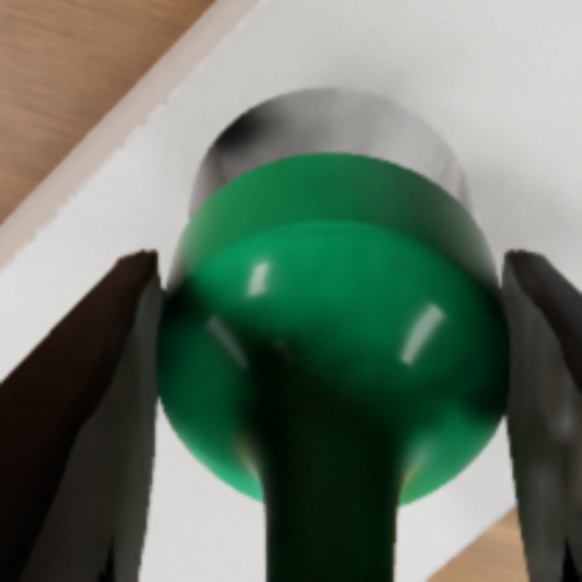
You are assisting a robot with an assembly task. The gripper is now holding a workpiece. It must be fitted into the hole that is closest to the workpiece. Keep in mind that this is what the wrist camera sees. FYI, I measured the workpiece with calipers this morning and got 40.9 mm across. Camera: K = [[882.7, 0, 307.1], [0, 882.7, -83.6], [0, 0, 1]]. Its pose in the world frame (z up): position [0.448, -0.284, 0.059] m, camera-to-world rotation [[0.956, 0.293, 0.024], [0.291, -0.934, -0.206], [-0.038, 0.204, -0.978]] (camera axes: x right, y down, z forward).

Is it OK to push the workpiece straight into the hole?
No. Tilt the workpiece's tail end 6.0 deg nearer to the camera, pivoting on its leading end. Move the workpiece 0.6 mm to the left and 1.7 mm further from the camera. Then slide it straight in.

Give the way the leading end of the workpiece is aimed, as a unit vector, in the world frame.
[-0.04, 0.10, -0.99]

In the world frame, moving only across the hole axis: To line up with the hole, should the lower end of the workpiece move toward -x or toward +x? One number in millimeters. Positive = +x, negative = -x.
-0.1

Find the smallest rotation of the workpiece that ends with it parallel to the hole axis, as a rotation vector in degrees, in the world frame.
[-6, -2, 0]
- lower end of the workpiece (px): (332, 294)
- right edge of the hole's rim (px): (473, 225)
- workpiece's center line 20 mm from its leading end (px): (332, 432)
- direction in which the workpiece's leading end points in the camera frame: [0.03, -0.31, 0.95]
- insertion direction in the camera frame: [0.04, -0.20, 0.98]
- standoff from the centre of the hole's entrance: 19.8 mm
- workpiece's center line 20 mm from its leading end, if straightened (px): (330, 415)
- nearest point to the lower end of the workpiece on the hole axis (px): (328, 306)
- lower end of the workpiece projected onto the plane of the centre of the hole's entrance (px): (334, 210)
